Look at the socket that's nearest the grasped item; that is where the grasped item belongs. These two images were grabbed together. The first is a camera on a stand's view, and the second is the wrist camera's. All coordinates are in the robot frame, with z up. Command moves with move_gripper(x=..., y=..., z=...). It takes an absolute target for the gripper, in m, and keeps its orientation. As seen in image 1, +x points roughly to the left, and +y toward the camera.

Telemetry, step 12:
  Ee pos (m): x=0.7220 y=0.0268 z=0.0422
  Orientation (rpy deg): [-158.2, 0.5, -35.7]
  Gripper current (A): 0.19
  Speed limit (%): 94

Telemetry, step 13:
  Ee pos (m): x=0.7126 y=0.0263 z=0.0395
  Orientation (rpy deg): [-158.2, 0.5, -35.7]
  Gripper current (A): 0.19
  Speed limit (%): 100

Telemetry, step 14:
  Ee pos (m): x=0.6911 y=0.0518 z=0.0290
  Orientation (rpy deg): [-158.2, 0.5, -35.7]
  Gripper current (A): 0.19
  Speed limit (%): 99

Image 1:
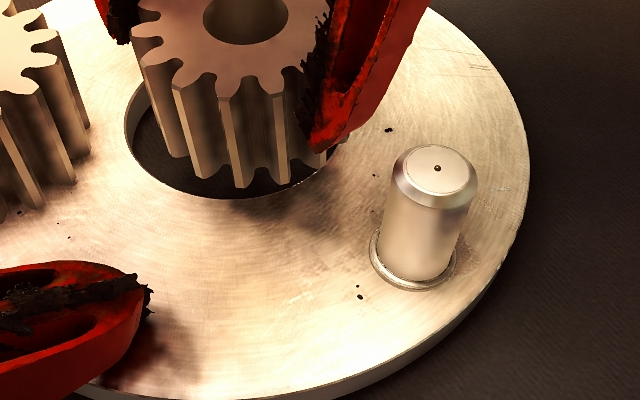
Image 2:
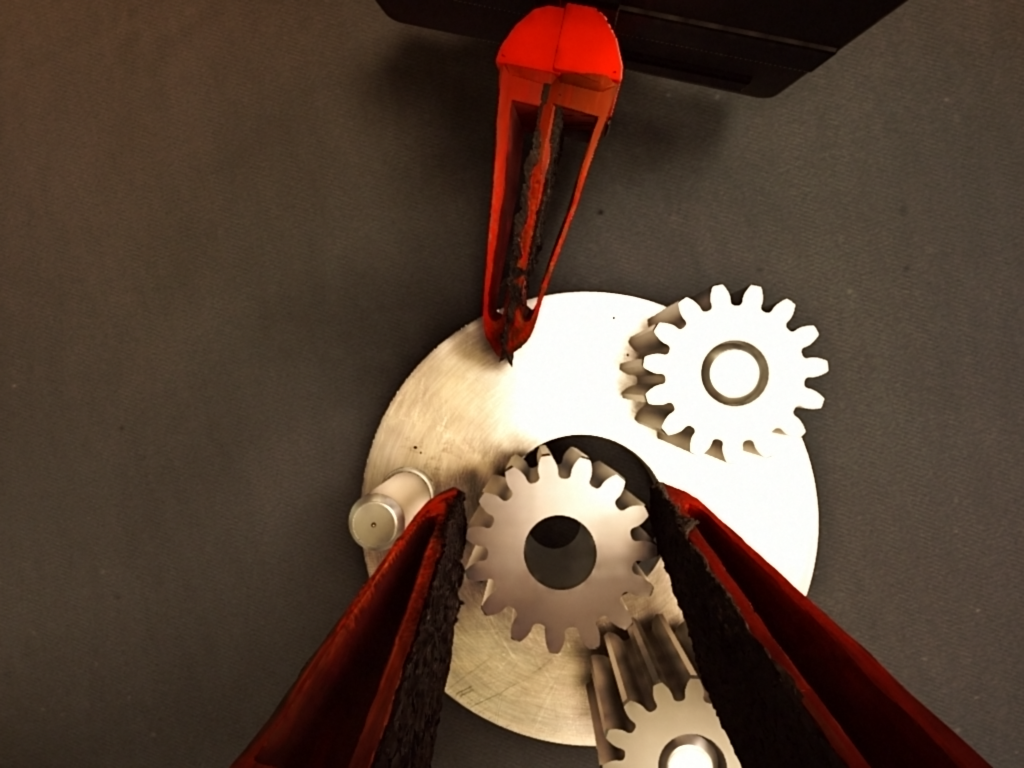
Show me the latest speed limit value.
99%
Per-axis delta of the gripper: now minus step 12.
x=-0.0309 y=0.0250 z=-0.0132
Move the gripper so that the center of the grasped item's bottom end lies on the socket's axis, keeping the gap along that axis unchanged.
move_gripper(x=0.6969, y=0.0444, z=0.0290)
